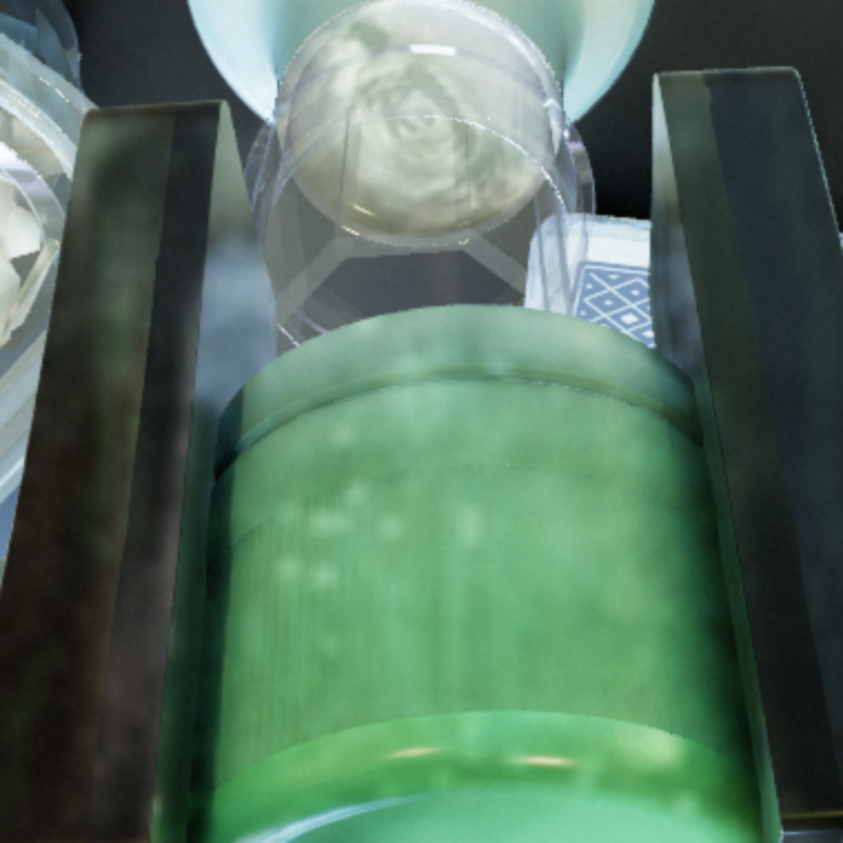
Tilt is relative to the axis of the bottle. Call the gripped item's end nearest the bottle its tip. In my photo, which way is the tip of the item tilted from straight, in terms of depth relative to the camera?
Toward the camera
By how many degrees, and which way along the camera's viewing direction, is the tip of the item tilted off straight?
16.8° toward the camera
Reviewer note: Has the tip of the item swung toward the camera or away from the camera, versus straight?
The tip has swung 16.8° toward the camera.
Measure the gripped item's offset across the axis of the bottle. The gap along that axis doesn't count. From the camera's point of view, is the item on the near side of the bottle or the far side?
The near side.
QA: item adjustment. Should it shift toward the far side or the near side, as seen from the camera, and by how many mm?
Far side, 5 mm
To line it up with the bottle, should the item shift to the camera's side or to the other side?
the other side
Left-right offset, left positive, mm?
-3 mm
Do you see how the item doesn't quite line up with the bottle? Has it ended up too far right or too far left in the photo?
It's ended up too far right.
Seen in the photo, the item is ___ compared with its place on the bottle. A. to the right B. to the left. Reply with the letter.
A
